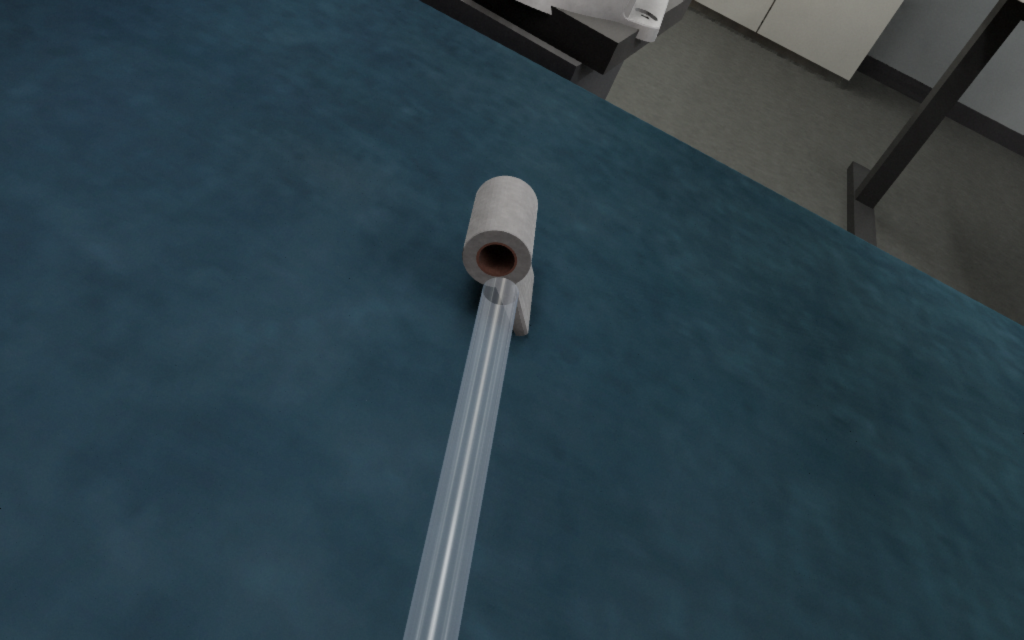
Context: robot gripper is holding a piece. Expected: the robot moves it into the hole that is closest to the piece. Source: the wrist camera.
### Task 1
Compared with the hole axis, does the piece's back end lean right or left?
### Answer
left
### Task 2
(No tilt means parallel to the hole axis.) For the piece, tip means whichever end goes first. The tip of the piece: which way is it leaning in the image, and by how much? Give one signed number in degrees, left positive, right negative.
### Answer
-2°
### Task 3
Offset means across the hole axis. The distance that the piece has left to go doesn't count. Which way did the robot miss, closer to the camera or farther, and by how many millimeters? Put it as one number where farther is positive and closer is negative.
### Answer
-2.8 mm
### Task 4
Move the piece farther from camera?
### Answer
Yes
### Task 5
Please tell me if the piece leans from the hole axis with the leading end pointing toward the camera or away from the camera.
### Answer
toward
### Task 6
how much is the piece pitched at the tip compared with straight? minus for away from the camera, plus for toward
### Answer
+5°
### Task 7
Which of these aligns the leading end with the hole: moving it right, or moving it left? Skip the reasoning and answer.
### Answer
left
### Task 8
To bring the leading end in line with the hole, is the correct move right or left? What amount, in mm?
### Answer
left, 2.8 mm
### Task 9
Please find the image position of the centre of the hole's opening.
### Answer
(496, 259)
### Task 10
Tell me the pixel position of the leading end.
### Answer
(500, 291)
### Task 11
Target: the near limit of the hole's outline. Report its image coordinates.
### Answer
(499, 244)
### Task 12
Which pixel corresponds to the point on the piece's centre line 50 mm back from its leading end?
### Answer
(474, 421)
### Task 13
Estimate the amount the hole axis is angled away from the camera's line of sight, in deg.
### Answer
34°
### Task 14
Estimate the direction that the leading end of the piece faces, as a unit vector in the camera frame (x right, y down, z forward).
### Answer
[0.12, -0.68, 0.72]
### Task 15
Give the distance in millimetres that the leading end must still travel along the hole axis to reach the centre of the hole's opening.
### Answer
20.1 mm
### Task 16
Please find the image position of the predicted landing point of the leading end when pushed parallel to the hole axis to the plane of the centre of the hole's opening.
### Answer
(506, 254)
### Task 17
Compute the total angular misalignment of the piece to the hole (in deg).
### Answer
5°
